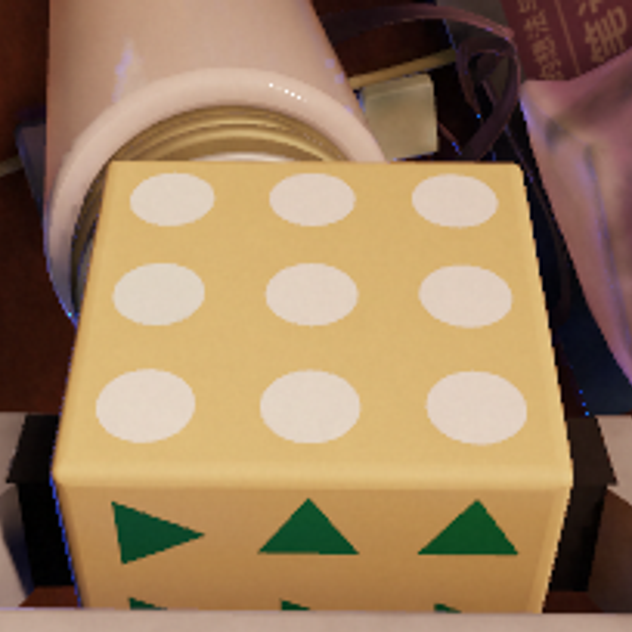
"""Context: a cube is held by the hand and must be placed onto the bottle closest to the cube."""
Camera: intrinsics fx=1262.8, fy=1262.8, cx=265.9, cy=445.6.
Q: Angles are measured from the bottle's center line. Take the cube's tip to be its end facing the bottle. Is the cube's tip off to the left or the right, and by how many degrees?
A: The right, 11°
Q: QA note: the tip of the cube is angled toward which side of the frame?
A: Right
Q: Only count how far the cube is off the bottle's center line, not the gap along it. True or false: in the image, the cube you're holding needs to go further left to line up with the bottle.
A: True
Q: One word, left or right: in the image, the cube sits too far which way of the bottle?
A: right
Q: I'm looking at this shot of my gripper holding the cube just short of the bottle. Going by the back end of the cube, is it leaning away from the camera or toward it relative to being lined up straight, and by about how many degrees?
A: Away from the camera, 10°
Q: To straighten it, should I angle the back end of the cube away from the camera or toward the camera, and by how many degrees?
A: Toward the camera, 10 degrees
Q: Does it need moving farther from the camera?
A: Yes.
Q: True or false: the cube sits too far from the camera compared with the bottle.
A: False
